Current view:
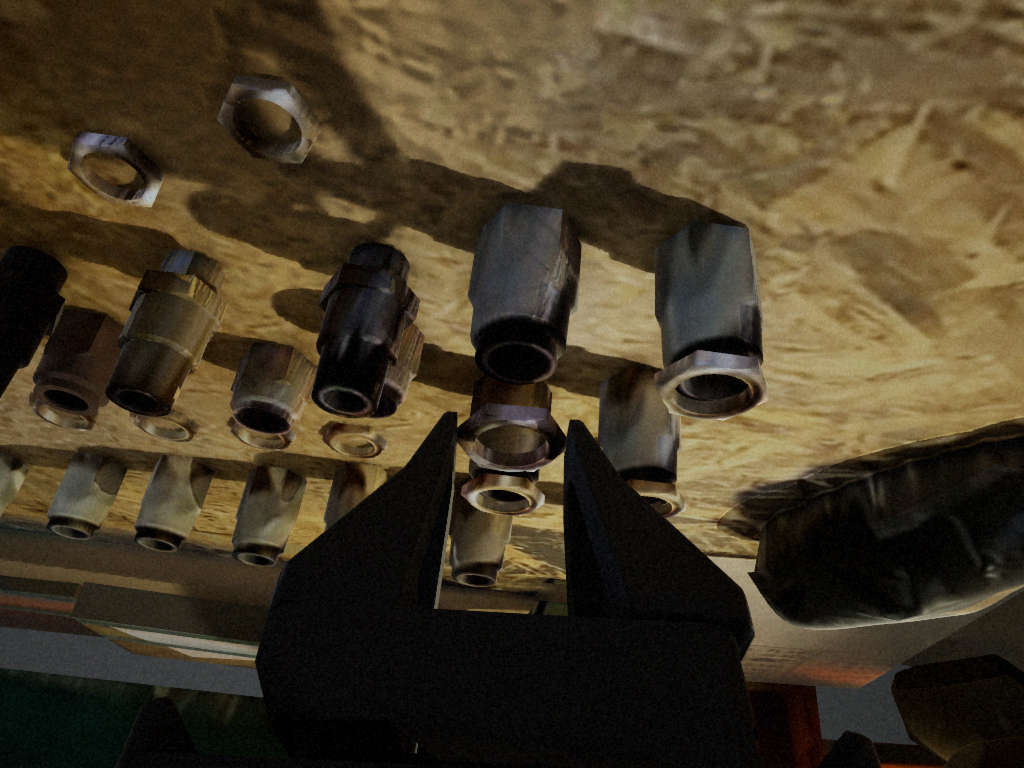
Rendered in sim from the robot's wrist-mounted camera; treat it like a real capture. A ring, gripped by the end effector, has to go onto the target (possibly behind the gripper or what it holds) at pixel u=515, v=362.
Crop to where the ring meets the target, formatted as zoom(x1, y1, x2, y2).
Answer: zoom(390, 300, 570, 480)
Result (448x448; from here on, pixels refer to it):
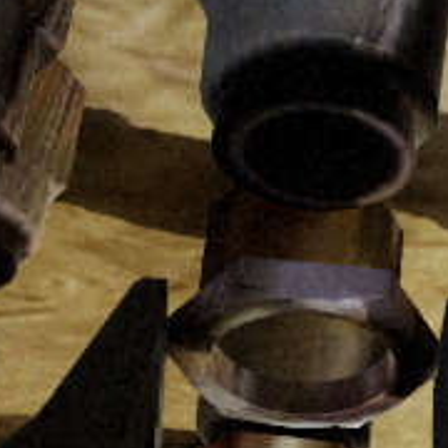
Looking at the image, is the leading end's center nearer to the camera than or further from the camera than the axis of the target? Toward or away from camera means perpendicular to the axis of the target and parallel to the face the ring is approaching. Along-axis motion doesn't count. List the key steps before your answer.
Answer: Leading end at (303, 333), target at (312, 155)
Gap along the axis ≈ 14.9 mm
Pushed straight on, it lands at (317, 212)
Its miss has a component of 55.5 px further from the camera
Scale that way ≈ 5.13 px/mm
Offset = 55.5 / 5.13 = 10.8 mm
So: further
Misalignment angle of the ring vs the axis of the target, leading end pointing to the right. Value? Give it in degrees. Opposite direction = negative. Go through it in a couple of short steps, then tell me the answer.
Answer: Leading end at (303, 333)
10 mm back along its center line: (299, 417)
If it were straight, that would be at (293, 420)
The difference has a component of 5.3 px to the right
At about 9.95 px/mm, that's 5.3 / 9.95 = 0.5 mm
Its tail end leans asin(0.5 / 10) = 3° that way, so its leading end points to the left
So: -3
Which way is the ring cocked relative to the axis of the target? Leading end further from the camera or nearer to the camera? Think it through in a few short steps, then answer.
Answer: If it were straight, the ring would be seen about 62° from end-on
It's seen about 57° from end-on
Its tail end leans 62 - 57 = 5° nearer to the camera, so its leading end points further from the camera
So: further
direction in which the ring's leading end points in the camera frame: [0.04, -0.80, 0.60]
